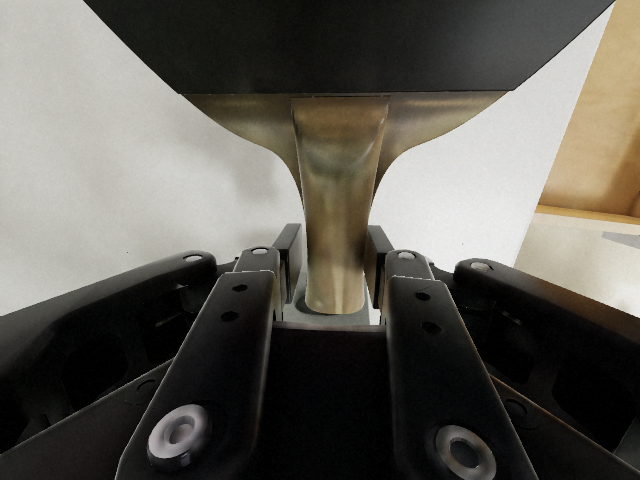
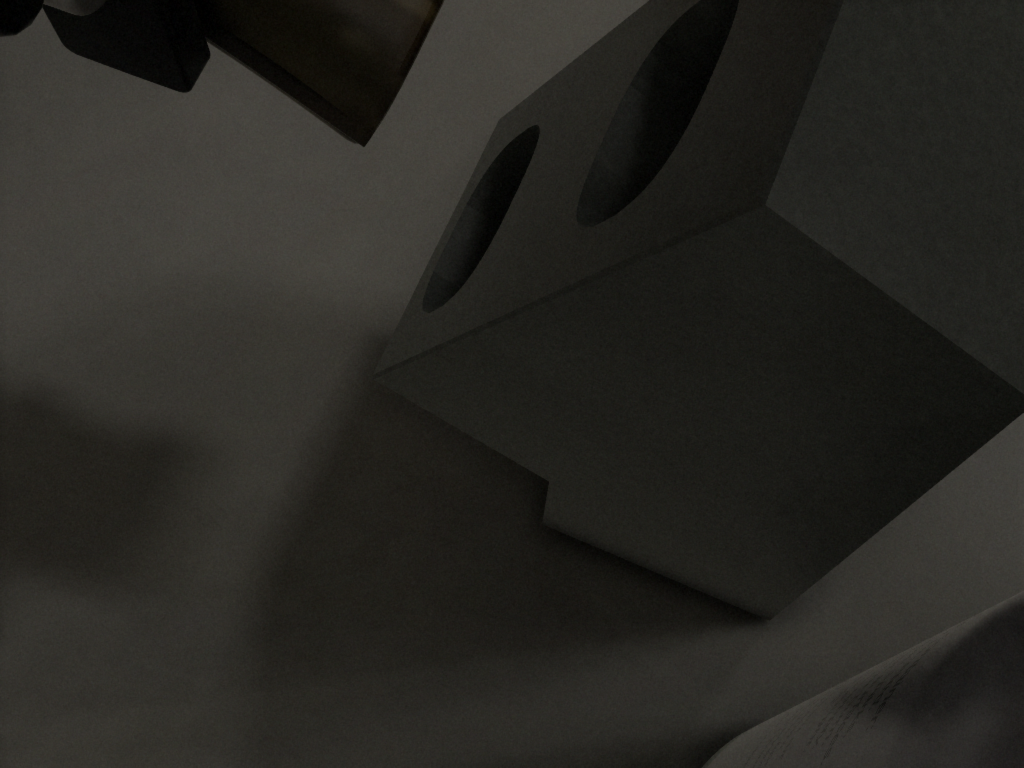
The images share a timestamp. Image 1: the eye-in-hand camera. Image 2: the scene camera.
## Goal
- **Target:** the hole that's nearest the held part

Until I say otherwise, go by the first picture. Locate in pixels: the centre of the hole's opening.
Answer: [321, 296]
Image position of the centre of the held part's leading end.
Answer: [334, 299]
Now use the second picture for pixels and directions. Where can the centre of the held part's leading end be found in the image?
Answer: [411, 60]
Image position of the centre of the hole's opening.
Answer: [479, 218]
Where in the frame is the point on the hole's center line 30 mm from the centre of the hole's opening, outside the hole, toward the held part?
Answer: [332, 122]
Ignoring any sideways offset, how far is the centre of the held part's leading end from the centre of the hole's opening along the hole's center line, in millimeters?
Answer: 25.7 mm
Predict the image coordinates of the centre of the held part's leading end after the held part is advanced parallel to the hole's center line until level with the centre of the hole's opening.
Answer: [541, 150]
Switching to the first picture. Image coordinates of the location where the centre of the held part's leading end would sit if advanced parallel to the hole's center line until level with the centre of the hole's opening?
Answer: [332, 320]
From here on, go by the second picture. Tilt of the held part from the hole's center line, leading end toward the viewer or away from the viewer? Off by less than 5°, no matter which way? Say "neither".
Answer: neither
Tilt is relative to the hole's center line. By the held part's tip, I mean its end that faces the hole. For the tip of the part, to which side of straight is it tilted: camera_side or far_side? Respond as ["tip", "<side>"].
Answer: ["tip", "camera_side"]
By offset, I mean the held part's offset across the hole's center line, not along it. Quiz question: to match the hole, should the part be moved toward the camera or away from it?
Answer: Away from it
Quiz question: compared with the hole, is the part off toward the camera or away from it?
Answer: Toward it
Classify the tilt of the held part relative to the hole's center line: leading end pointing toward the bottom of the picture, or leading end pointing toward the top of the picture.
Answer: up
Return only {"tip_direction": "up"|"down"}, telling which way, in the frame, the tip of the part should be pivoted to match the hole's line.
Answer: {"tip_direction": "down"}
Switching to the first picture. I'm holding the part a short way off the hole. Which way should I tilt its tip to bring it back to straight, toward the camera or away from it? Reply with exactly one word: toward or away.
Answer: away
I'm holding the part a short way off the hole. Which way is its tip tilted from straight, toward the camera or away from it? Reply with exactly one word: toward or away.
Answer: toward
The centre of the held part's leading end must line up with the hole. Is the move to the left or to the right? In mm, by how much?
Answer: 8.1 mm left
